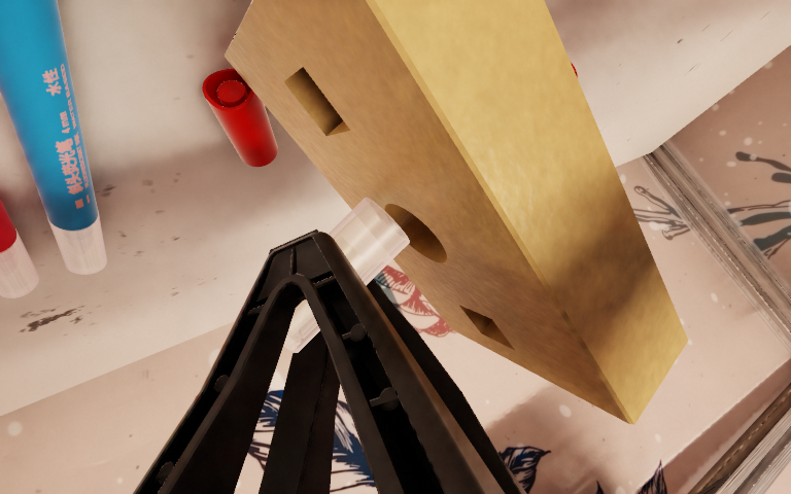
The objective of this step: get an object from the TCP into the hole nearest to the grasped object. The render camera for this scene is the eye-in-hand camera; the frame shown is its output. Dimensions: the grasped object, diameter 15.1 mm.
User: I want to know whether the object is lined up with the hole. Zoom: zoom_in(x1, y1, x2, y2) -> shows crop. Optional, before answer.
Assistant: zoom_in(250, 100, 520, 370)
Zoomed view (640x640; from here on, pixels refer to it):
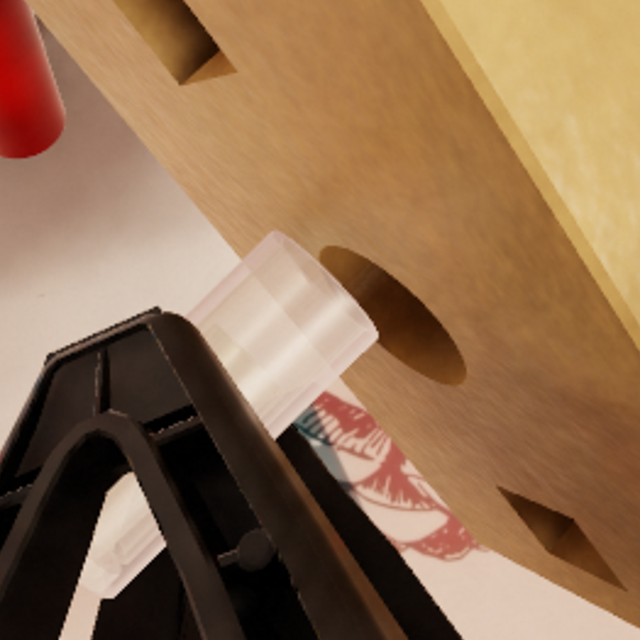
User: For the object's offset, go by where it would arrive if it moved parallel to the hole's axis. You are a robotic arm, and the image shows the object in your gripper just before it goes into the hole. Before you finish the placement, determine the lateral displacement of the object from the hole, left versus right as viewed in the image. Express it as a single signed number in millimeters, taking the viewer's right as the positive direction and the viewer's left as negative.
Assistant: -7.0 mm
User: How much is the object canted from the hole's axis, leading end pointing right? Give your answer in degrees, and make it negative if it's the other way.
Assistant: 1
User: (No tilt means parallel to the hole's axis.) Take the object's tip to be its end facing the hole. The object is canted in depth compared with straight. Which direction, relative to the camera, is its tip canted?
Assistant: Toward the camera
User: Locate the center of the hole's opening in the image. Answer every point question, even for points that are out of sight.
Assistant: [390, 317]
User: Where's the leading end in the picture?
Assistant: [325, 284]
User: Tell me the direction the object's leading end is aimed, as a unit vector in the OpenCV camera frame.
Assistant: [0.70, -0.70, 0.10]
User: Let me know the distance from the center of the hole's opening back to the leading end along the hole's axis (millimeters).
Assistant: 1.7 mm
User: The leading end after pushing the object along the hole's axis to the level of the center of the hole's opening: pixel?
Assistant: [337, 272]
